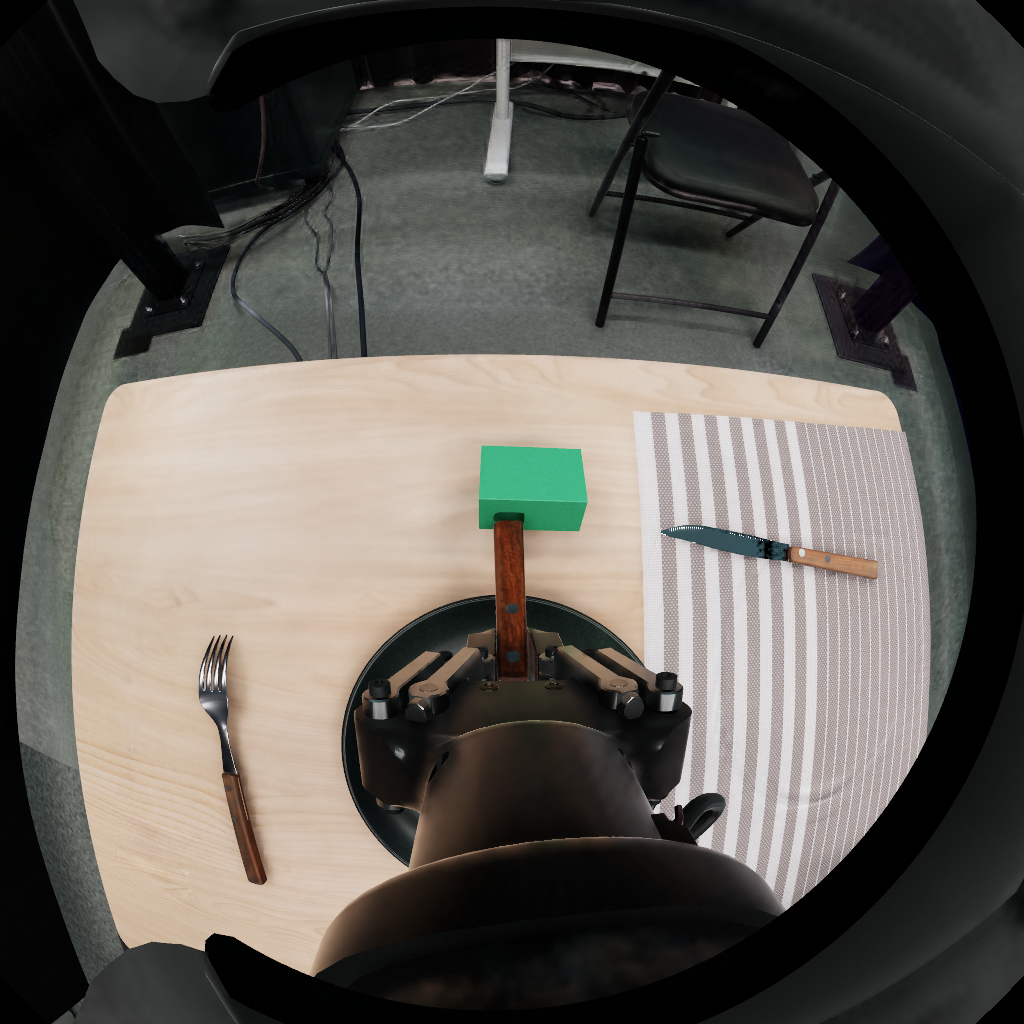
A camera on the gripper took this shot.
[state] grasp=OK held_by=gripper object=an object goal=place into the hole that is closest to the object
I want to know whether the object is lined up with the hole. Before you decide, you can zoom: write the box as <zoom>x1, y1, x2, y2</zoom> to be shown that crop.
<zoom>410, 470, 590, 650</zoom>
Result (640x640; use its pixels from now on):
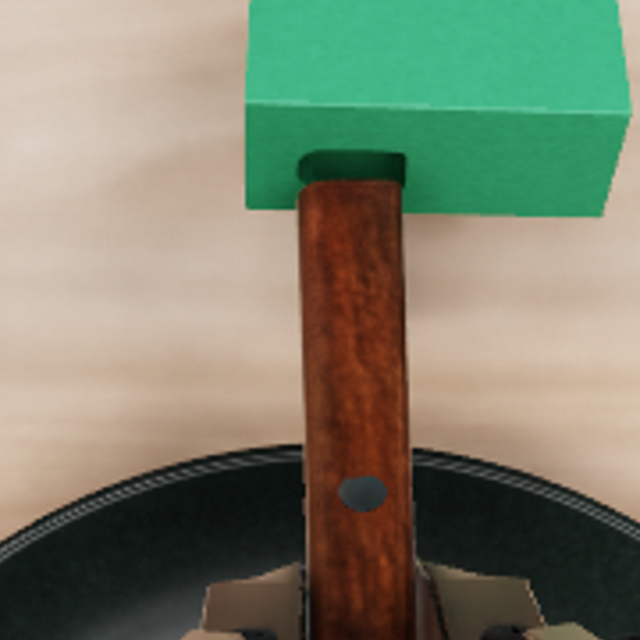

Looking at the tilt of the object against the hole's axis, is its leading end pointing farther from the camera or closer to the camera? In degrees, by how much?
8.8° farther

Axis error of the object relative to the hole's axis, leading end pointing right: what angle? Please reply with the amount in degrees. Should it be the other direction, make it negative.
-1.3

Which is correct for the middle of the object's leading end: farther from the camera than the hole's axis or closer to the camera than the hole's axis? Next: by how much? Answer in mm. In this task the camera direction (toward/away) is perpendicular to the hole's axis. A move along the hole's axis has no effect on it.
3.4 mm farther
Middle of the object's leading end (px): (349, 198)
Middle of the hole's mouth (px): (351, 172)
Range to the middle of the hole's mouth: 27.4 cm
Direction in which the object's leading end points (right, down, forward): [-0.03, -0.70, 0.72]
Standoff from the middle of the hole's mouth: 2.7 mm
